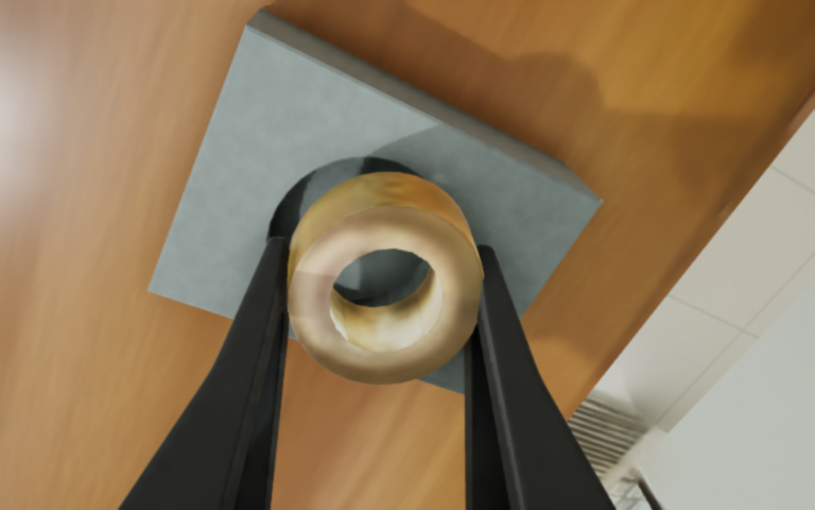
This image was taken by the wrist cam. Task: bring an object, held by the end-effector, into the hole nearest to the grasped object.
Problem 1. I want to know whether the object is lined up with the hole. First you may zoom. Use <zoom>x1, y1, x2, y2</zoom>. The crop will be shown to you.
<zoom>120, 40, 540, 460</zoom>
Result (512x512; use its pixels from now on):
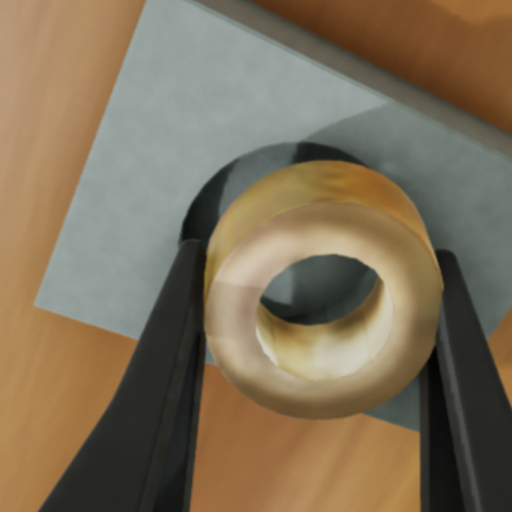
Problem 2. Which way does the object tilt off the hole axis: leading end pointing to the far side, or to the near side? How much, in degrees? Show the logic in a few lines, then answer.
If it were straight, the object would be seen about 30° from end-on
It's seen about 30° from end-on
Its rear end leans 30 - 30 = 0°
=> 0°
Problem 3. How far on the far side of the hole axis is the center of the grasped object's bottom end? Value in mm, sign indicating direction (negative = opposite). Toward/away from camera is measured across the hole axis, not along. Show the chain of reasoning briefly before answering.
Leading end at (315,270), hole at (287,250)
Gap along the axis ≈ 13.9 mm
Pushed straight in, it lands at (310,237)
Its miss has a component of 9.7 px to the near side
Scale that way ≈ 4.18 px/mm
Offset = 9.7 / 4.18 = 2.3 mm
=> -2.3
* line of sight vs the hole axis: 28°
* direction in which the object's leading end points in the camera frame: [-0.04, -0.49, 0.87]
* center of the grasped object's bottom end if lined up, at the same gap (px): (290,283)
